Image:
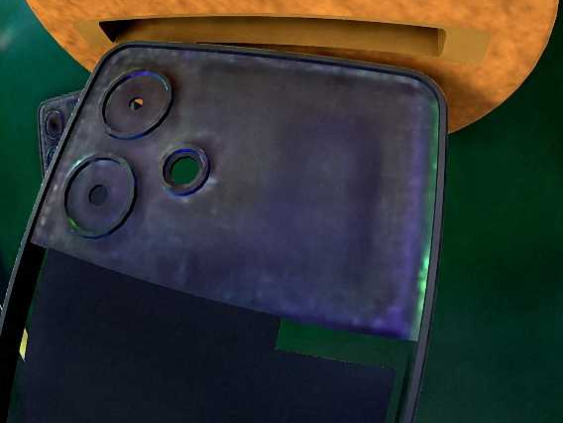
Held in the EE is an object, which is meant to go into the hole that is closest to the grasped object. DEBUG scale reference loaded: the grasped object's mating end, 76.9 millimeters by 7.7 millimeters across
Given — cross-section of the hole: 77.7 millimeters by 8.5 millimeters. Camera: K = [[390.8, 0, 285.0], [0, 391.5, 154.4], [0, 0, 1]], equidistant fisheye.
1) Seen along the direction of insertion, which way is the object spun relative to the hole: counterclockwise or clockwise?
It's spun clockwise.

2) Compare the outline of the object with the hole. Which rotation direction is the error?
Clockwise

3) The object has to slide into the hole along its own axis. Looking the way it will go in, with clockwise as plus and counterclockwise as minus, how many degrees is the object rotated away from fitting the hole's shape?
+4°

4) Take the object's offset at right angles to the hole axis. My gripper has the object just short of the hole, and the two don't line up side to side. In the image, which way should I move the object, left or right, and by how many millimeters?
Left, 4 mm

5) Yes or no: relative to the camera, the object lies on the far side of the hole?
Yes
